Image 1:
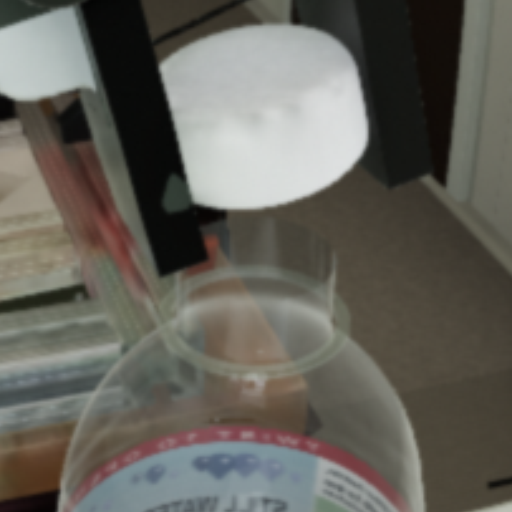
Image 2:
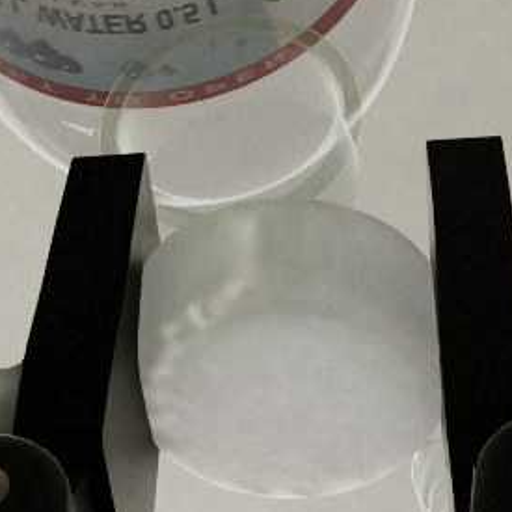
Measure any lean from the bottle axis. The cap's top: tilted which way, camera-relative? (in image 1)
Toward the camera.
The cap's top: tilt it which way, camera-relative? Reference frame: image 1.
Away from the camera.
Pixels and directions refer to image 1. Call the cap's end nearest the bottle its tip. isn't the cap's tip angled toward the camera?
no
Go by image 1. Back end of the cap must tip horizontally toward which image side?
Right
